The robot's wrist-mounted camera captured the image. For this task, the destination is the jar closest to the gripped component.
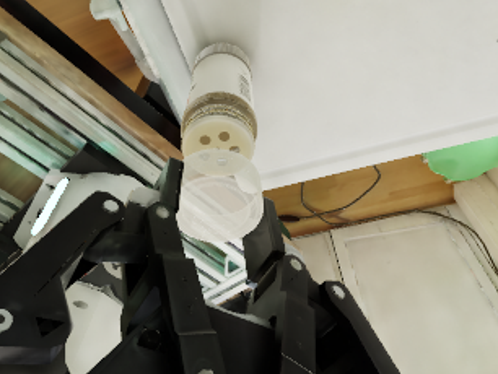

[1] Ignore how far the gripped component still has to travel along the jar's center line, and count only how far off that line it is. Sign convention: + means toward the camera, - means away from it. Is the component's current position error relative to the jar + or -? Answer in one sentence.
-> The error is -.

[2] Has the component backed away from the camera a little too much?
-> Yes
